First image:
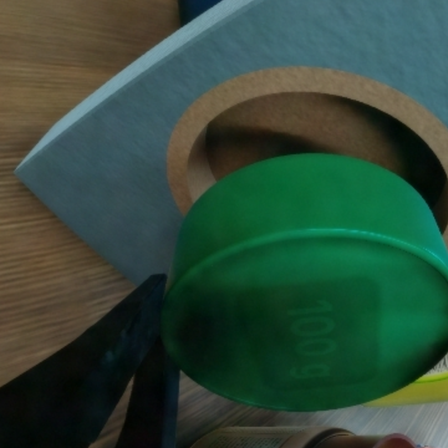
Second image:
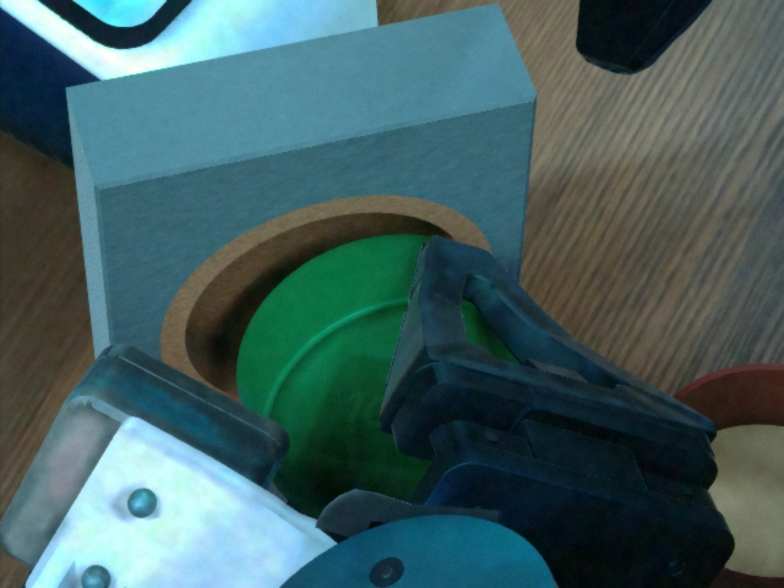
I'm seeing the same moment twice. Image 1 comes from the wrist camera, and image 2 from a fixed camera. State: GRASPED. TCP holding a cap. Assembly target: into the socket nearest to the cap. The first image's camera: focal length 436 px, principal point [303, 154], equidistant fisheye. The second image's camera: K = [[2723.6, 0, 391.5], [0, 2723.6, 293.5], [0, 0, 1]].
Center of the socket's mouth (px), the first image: [314, 207]
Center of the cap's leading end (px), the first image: [308, 268]
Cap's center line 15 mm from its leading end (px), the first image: [312, 314]
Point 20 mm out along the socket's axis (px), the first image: [300, 272]
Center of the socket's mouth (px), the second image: [329, 310]
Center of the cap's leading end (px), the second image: [378, 355]
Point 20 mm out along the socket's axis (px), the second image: [352, 378]
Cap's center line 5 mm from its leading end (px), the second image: [384, 367]
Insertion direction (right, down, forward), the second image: [-0.28, -0.76, 0.58]
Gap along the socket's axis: 1.18 cm
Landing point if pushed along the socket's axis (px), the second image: [364, 315]
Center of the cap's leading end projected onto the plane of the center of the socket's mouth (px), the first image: [316, 232]
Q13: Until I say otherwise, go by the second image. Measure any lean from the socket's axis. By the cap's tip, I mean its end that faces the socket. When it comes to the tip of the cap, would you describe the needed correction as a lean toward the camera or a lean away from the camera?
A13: Toward
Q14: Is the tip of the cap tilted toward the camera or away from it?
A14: away
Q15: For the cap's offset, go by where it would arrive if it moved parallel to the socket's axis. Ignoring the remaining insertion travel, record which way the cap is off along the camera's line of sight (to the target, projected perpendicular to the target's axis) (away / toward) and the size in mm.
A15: Away, 6.5 mm
